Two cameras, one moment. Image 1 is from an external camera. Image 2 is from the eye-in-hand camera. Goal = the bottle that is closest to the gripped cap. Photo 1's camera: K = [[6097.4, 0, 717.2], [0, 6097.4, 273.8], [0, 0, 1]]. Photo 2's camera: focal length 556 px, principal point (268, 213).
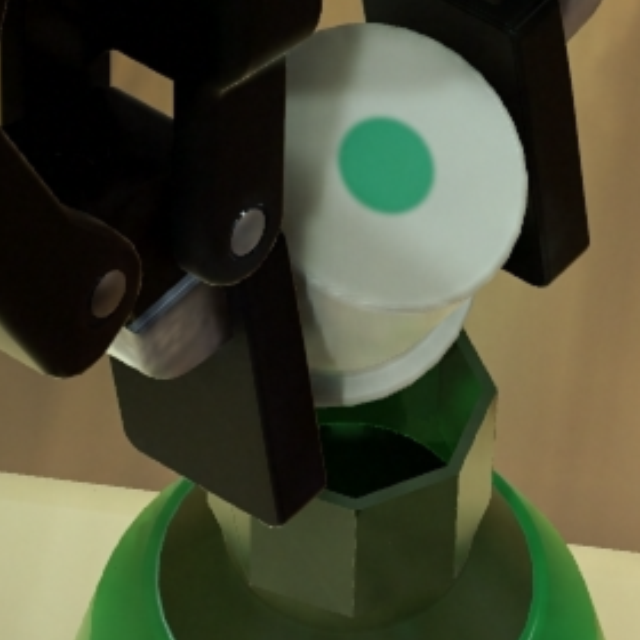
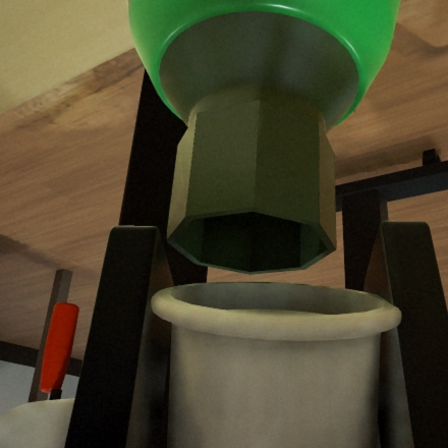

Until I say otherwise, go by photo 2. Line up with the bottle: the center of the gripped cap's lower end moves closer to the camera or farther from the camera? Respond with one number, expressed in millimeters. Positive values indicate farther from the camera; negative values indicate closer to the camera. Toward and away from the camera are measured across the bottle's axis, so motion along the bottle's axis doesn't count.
+10.4
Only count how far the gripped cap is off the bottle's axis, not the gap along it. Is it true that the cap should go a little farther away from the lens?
Yes
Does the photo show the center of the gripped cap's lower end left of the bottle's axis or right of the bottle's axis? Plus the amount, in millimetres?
Right, 4.3 mm
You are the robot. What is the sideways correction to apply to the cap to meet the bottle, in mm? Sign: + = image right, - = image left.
-4.3 mm
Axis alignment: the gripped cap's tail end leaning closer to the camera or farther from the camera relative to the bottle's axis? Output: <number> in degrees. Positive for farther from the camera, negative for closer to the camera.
+26
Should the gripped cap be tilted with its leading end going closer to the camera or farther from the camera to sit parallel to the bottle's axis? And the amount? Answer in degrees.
Farther, 26°
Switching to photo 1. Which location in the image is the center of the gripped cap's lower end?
(306, 237)
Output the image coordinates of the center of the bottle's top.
(352, 390)
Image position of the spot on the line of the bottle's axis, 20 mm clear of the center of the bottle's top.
(355, 274)
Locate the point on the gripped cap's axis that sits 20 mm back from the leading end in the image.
(373, 177)
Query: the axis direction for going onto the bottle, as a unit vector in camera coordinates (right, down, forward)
[-0.06, 0.59, 0.80]
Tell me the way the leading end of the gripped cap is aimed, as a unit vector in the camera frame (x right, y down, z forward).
[-0.39, 0.29, 0.87]
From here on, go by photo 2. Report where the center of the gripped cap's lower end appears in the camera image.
(277, 296)
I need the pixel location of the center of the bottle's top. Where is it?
(251, 245)
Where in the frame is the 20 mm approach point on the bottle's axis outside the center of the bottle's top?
(245, 363)
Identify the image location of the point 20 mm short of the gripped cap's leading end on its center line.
(271, 433)
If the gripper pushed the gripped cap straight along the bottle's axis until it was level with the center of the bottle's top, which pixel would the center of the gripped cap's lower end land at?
(279, 220)
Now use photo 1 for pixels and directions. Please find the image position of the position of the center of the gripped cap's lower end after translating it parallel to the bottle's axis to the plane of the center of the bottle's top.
(305, 308)
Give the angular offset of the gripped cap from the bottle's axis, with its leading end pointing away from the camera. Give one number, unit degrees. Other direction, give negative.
+18
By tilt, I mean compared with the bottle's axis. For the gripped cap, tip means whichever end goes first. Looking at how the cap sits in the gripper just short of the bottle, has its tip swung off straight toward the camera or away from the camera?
Its tip has swung 18° away from the camera.
